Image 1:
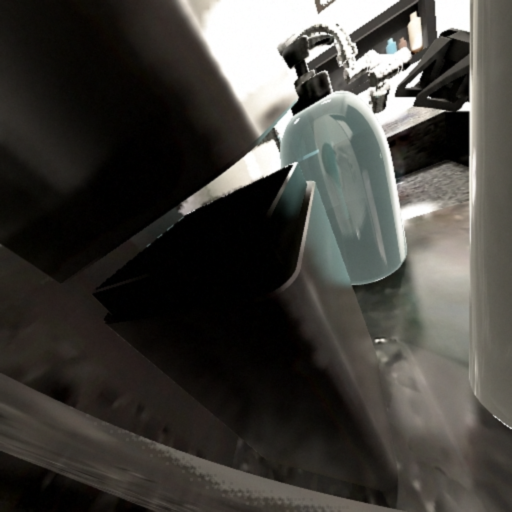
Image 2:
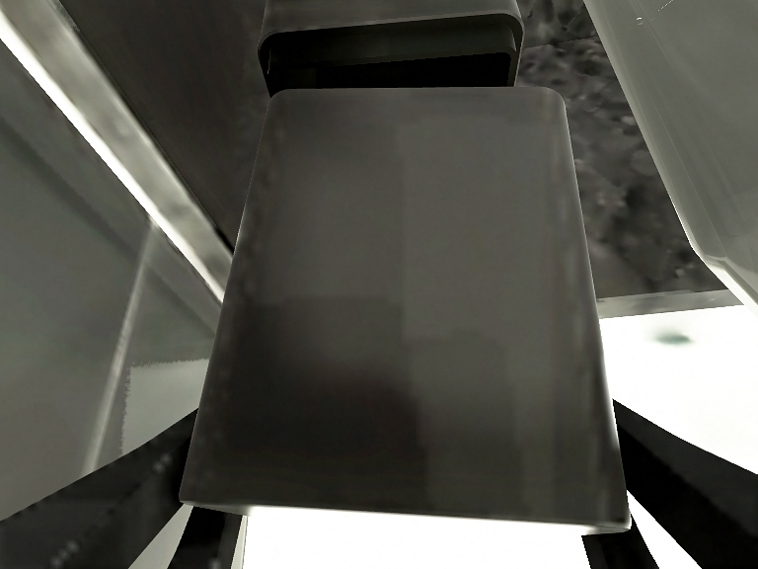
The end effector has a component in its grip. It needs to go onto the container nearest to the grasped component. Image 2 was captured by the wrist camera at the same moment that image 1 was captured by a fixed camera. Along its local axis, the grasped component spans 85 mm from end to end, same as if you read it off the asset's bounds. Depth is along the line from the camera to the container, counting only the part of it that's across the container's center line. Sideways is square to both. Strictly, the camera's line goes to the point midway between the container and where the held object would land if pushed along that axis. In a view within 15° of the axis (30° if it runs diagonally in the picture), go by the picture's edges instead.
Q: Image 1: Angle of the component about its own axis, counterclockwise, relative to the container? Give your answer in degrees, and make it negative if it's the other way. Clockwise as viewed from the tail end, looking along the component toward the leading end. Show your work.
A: Across its leading end, its midline runs from x=134, y=225 to x=288, y=111
Matched to the container, that would run from x=134, y=225 to x=288, y=111
So it's rolled about 0°
Final answer: 0
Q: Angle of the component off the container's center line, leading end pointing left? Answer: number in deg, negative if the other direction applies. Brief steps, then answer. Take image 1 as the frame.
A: Leading end at x=190, y=184
30 mm back along its center line: x=104, y=77
If it were straight, that would be at x=117, y=69
The difference has a component of 15.4 px left
At about 4.19 px/mm, that's 15.4 / 4.19 = 3.7 mm
Its tail end leans asin(3.7 / 30) = 7° that way, so its leading end points right
Final answer: -7
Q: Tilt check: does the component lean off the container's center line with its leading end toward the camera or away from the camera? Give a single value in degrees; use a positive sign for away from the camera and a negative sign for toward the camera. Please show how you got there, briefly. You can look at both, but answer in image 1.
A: If it were straight, the component would be seen about 89° from end-on
It's seen about 88° from end-on
Its tail end leans 89 - 88 = 1° toward the camera, so its leading end points away from the camera
Final answer: 1
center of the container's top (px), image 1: x=204, y=220
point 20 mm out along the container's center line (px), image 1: x=167, y=163
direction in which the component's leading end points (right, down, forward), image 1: [0.55, 0.71, 0.44]
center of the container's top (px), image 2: x=396, y=151
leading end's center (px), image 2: x=412, y=184
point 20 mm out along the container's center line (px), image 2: x=399, y=203
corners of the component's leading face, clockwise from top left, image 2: x=260, y=87, x=572, y=84, x=516, y=249, x=313, y=246
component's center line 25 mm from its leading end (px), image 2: x=410, y=261
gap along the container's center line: 11.9 mm
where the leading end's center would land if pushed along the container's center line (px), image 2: x=410, y=153
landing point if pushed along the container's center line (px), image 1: x=211, y=218
